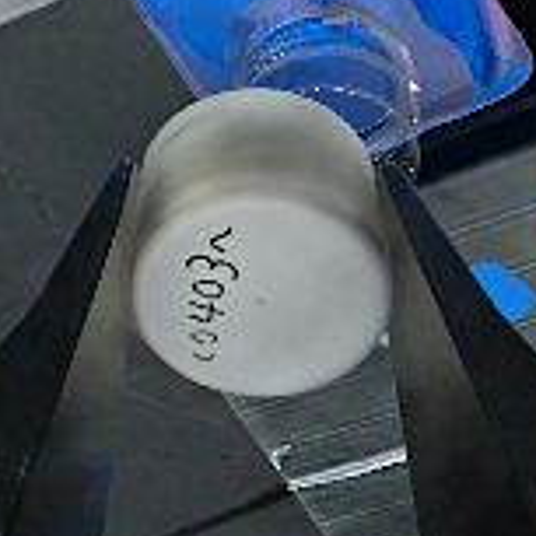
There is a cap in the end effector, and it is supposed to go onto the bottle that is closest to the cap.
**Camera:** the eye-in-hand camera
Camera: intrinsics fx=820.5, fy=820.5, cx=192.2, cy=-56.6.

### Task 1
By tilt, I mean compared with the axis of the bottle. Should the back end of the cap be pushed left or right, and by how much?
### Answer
Left, 3°

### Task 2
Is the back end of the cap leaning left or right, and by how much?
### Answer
Right, 3°

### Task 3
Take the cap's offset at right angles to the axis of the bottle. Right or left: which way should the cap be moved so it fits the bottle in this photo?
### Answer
right

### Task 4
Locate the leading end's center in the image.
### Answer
[256, 189]

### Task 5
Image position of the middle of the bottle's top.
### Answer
[323, 165]

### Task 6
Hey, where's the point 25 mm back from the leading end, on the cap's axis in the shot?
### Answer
[260, 298]

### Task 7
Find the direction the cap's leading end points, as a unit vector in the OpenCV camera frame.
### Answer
[0.05, -0.35, 0.94]

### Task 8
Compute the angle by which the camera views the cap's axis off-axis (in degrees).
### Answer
37°

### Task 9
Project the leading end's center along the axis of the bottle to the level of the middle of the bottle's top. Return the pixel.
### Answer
[258, 164]

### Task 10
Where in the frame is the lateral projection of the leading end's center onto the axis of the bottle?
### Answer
[325, 190]

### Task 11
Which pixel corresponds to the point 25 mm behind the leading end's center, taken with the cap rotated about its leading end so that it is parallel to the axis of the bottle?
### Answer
[250, 302]
